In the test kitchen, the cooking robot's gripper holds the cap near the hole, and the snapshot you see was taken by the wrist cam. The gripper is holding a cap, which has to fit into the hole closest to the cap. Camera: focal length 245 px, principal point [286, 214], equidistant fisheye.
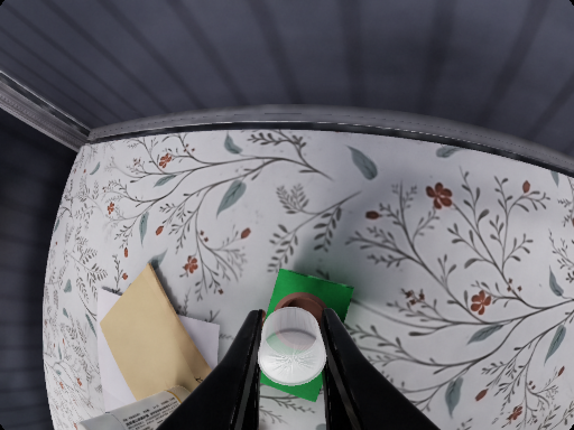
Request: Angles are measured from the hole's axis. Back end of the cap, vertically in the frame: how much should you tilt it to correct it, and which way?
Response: 12°, up

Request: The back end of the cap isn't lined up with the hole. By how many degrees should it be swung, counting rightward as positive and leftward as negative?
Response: -16°

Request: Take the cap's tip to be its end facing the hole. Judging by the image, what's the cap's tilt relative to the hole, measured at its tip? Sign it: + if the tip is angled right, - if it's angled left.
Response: -16°

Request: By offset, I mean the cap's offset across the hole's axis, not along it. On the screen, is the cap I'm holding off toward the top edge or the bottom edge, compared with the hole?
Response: bottom

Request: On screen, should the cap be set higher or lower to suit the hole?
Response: higher

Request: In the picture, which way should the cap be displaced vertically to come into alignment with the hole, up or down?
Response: Up
